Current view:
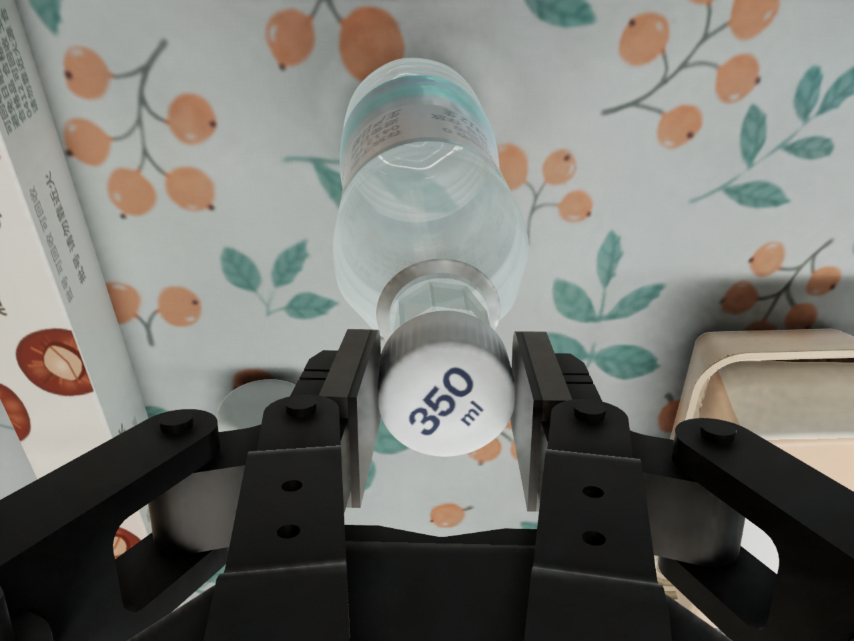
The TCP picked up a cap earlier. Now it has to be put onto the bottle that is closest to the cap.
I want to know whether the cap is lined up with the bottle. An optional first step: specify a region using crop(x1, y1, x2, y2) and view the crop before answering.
crop(300, 190, 550, 440)
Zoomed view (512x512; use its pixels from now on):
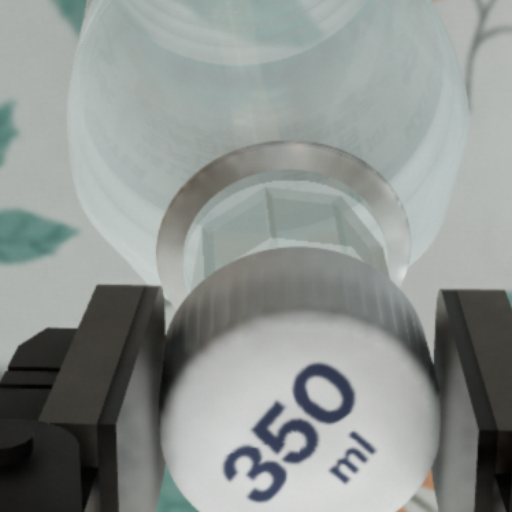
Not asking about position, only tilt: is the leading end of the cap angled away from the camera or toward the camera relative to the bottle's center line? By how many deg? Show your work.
If it were straight, the cap would be seen about 38° from end-on
It's seen about 31° from end-on
Its tail end leans 38 - 31 = 7° toward the camera, so its leading end points away from the camera
Answer: 7° away
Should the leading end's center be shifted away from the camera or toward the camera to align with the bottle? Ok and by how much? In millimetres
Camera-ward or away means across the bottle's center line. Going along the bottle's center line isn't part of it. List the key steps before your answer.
Leading end at (294, 364), bottle at (292, 321)
Gap along the axis ≈ 11.5 mm
Pushed straight on, it lands at (287, 304)
Its miss has a component of 17.9 px toward the camera
Scale that way ≈ 6.81 px/mm
Offset = 17.9 / 6.81 = 2.6 mm
Answer: 2.6 mm away
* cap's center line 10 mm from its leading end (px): (299, 413)
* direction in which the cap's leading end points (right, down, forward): [-0.03, -0.46, 0.89]
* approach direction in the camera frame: [-0.06, -0.56, 0.82]
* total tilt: 7°
